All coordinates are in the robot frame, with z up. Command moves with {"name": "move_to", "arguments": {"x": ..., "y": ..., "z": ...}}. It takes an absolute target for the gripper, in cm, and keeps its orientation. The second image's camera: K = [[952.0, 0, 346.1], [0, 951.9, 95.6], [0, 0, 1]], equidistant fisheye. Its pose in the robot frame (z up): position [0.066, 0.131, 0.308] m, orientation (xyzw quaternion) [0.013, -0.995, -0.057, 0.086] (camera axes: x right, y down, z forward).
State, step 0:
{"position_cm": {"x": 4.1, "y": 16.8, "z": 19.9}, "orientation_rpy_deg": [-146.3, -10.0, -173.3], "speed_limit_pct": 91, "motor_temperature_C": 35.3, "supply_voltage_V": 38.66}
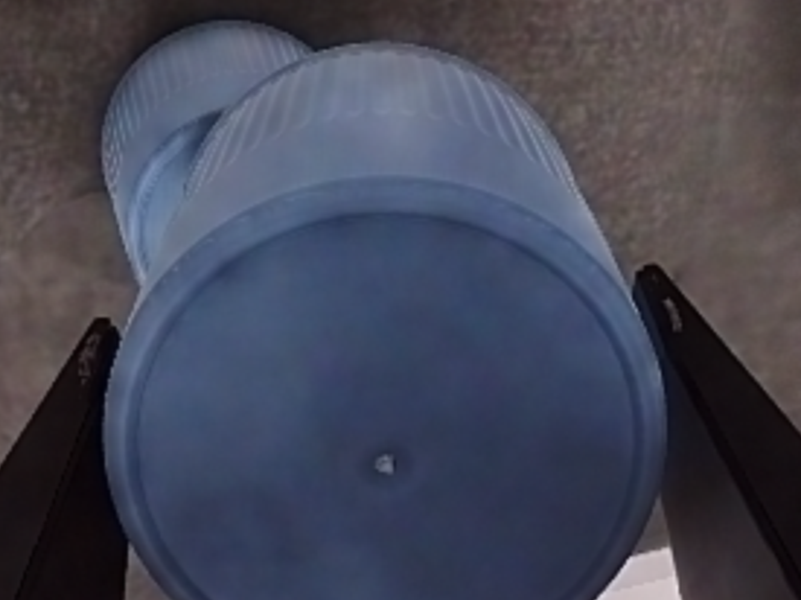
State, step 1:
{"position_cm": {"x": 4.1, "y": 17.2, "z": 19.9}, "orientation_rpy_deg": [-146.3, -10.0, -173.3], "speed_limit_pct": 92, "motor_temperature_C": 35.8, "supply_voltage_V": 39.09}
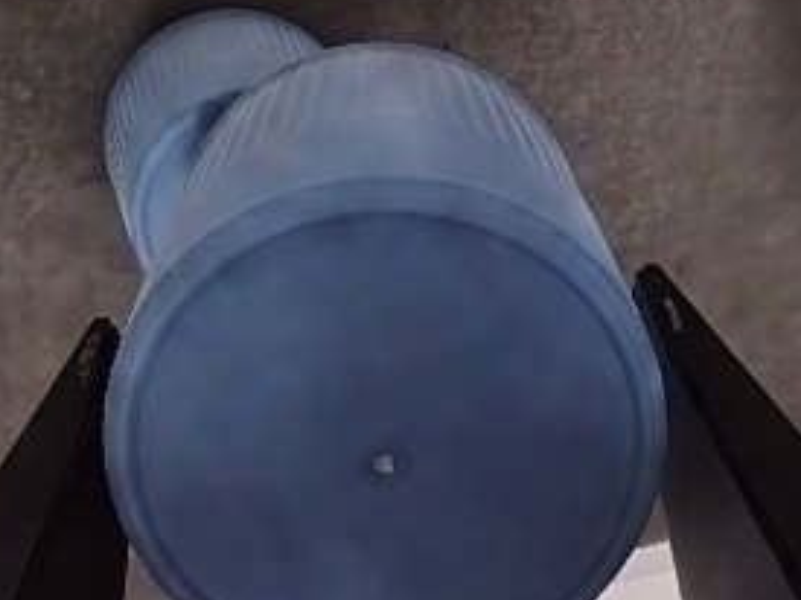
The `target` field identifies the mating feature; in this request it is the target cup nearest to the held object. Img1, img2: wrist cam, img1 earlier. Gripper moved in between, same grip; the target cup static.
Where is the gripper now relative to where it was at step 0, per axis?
{"x": 0.0, "y": 0.4, "z": 0.0}
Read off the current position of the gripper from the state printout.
{"x": 4.1, "y": 17.2, "z": 19.9}
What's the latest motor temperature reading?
35.8 C
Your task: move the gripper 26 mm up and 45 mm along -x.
{"name": "move_to", "arguments": {"x": -0.4, "y": 17.2, "z": 22.5}}
